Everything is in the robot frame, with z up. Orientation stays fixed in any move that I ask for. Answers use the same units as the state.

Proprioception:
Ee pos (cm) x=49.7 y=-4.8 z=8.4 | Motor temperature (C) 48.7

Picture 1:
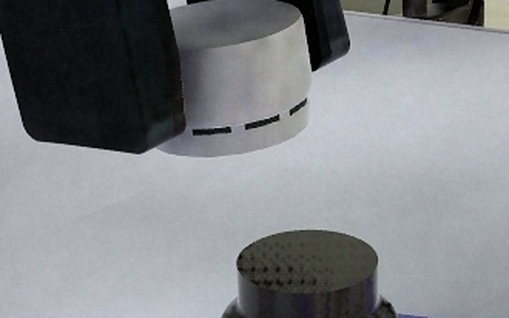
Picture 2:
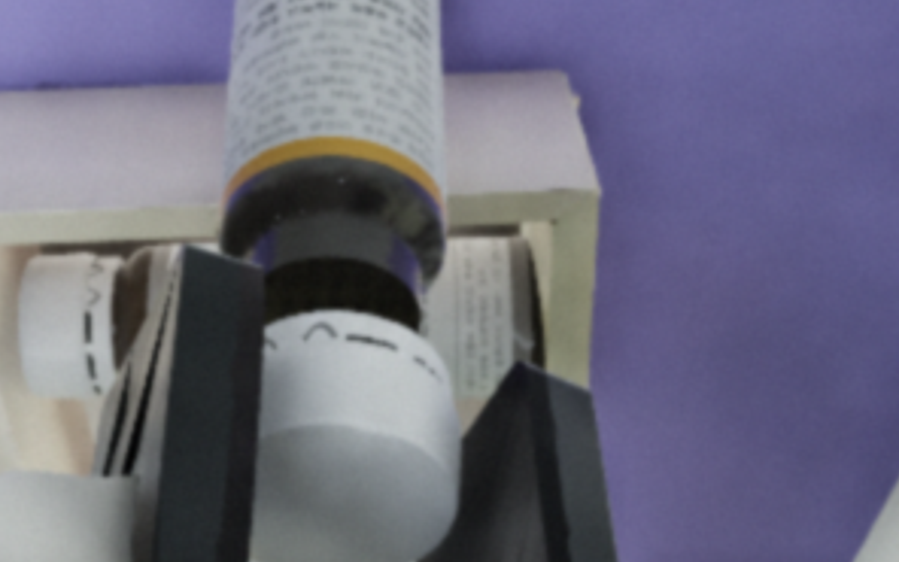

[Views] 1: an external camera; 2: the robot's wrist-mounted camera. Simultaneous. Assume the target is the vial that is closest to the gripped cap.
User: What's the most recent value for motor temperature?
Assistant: 48.7 C
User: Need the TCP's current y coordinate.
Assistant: -4.8 cm
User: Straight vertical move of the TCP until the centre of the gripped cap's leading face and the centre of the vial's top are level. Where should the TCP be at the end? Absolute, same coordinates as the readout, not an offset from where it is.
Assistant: x=49.7 y=-4.8 z=6.7
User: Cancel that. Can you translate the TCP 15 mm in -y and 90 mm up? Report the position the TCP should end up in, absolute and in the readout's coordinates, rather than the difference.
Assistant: x=49.7 y=-6.3 z=17.4
